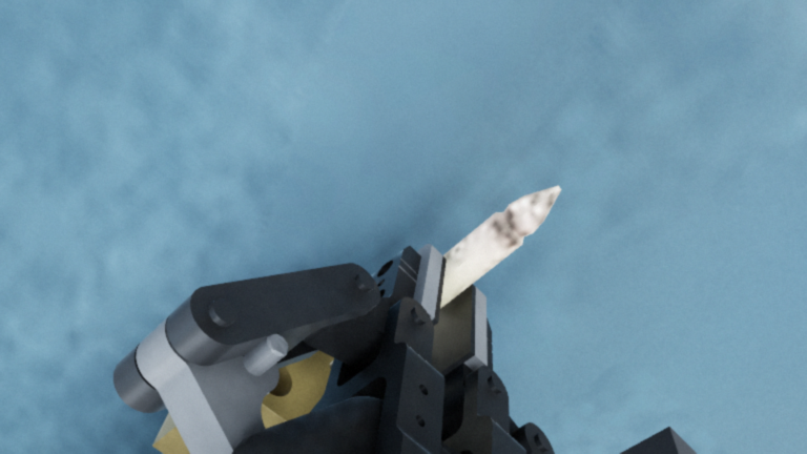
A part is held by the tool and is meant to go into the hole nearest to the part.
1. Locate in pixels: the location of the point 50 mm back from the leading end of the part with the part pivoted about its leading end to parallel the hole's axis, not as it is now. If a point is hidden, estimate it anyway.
[434, 296]
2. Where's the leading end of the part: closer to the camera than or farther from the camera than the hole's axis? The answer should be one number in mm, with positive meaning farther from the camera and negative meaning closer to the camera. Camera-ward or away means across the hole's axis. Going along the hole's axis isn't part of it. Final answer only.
0.1
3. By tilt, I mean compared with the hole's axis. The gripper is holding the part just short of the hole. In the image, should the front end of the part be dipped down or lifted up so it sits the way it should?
up
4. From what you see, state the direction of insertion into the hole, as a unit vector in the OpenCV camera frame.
[-0.66, 0.54, 0.52]
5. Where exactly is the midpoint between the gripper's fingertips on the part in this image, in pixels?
[432, 297]
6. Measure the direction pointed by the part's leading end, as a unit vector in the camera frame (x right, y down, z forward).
[-0.71, 0.61, 0.34]
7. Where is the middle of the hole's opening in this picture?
[276, 379]
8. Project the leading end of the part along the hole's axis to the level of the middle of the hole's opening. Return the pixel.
[291, 399]
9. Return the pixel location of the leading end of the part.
[334, 368]
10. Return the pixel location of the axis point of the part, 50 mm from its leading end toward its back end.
[441, 282]
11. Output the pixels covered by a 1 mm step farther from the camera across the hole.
2.1
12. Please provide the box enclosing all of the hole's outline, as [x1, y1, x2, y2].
[260, 362, 292, 396]
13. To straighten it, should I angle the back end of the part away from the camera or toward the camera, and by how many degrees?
Toward the camera, 11.2 degrees
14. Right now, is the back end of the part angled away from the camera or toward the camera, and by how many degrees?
Away from the camera, 11.2 degrees
